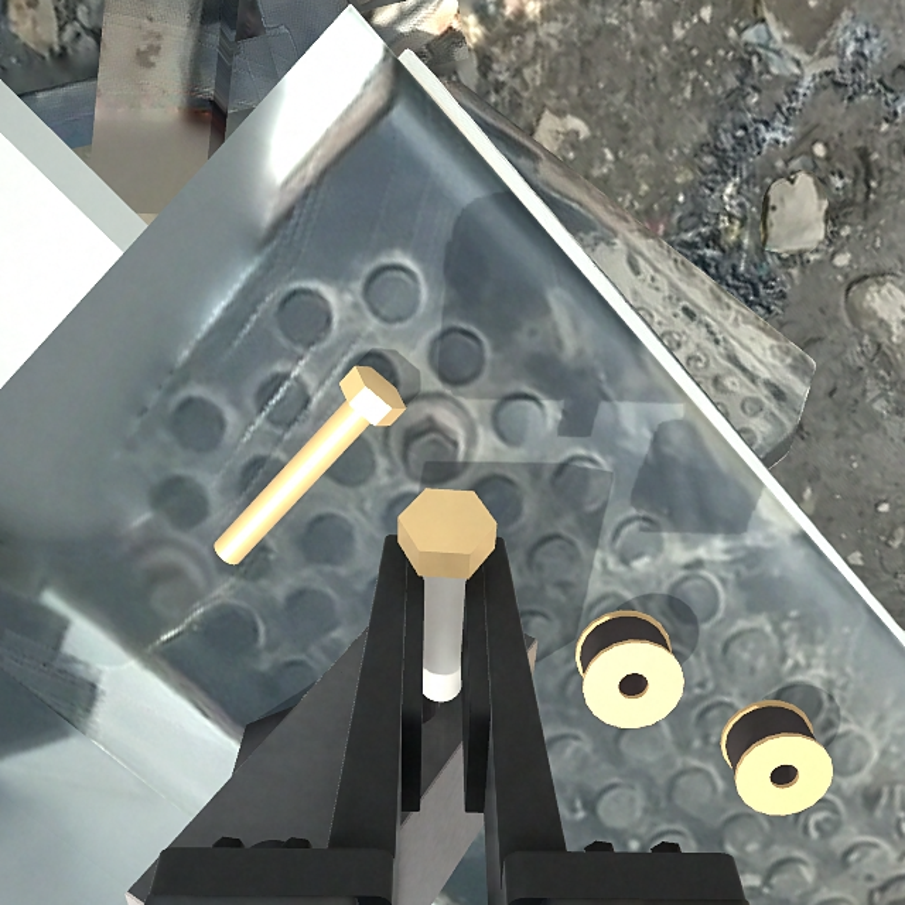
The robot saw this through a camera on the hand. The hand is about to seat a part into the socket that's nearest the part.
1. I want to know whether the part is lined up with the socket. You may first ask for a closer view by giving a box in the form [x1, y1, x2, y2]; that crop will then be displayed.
[240, 490, 530, 780]
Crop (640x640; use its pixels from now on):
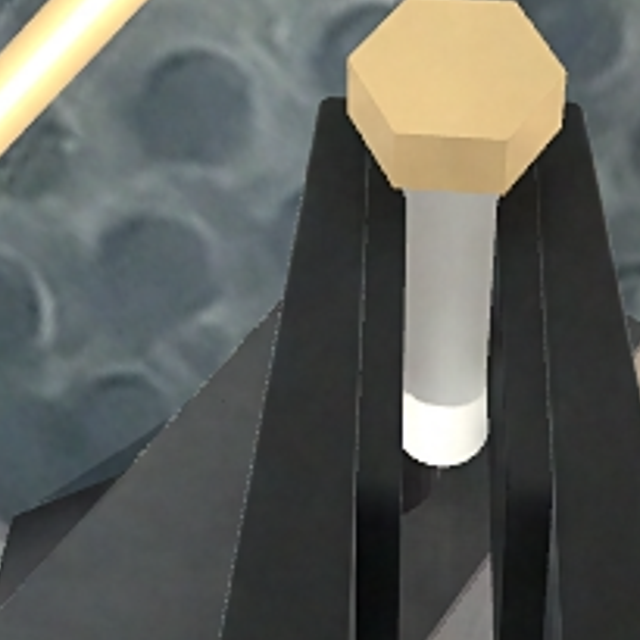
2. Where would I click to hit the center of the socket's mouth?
(371, 463)
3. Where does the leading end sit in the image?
(441, 428)
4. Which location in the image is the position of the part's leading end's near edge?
(441, 468)
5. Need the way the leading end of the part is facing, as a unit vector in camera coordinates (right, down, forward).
[-0.03, 0.73, 0.68]
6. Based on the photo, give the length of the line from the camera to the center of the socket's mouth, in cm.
20.9 cm
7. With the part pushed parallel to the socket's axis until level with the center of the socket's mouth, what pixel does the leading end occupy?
(439, 488)
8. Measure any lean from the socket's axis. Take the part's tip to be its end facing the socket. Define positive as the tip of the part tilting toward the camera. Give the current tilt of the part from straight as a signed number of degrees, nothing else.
-5
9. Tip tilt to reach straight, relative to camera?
5° toward the camera.
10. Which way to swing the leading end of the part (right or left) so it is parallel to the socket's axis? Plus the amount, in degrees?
0°
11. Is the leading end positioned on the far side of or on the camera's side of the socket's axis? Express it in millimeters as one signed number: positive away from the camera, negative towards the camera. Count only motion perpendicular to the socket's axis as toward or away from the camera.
-2.6
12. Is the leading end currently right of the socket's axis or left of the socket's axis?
right
